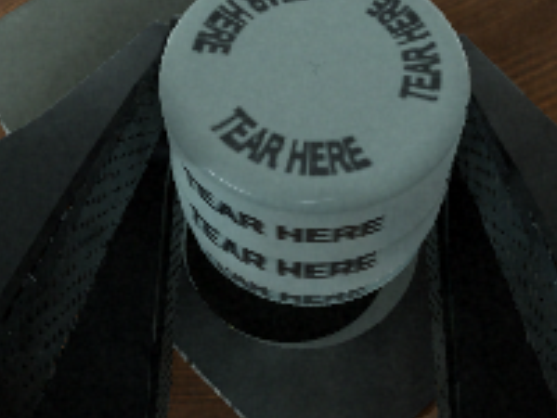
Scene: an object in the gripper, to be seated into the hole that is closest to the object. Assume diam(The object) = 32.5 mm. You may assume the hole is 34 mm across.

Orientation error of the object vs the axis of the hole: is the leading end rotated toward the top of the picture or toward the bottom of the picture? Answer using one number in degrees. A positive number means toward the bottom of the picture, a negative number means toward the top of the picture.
15

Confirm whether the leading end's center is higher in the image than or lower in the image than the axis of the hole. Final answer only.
higher

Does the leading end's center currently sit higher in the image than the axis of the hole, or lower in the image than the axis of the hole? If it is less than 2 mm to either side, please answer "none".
higher

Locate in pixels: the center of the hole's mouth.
(301, 236)

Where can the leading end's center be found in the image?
(309, 197)

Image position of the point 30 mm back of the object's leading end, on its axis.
(314, 78)

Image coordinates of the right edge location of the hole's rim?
(418, 236)

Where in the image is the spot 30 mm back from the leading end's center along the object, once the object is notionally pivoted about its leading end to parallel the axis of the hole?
(347, 152)

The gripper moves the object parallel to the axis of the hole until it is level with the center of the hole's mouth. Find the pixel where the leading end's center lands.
(300, 207)
